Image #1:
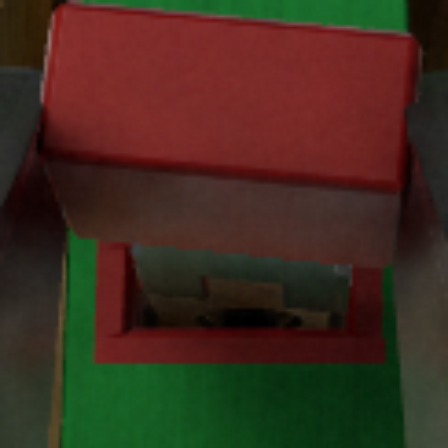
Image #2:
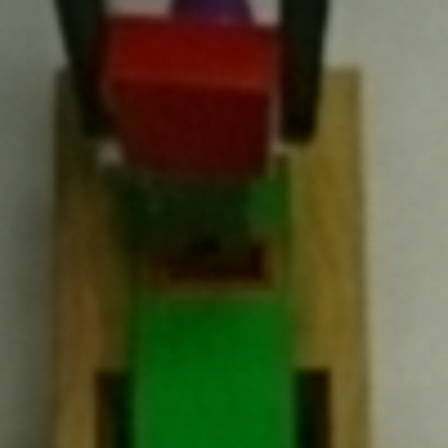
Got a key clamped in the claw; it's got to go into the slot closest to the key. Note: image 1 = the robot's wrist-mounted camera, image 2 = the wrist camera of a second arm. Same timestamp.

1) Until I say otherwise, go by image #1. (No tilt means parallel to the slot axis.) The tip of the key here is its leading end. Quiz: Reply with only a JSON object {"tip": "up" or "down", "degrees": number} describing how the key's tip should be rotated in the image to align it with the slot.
{"tip": "down", "degrees": 2}
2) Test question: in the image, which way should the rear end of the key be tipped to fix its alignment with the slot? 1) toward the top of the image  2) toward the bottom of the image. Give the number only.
1
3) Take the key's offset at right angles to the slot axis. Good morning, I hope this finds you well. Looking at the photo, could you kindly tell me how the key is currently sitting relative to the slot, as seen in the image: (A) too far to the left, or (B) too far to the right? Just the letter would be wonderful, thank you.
B
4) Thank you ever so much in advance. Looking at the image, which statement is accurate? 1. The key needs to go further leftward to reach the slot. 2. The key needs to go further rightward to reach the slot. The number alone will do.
1
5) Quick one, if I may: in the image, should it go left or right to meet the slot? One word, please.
left
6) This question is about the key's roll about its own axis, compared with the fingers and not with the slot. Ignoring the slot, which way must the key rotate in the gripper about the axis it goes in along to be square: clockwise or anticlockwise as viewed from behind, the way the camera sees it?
anticlockwise
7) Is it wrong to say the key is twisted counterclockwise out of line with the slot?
Yes
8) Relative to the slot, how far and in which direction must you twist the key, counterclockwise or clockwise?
Twist it 6° counterclockwise.
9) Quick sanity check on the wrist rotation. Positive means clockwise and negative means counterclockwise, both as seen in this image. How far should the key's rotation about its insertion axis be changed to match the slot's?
-6°
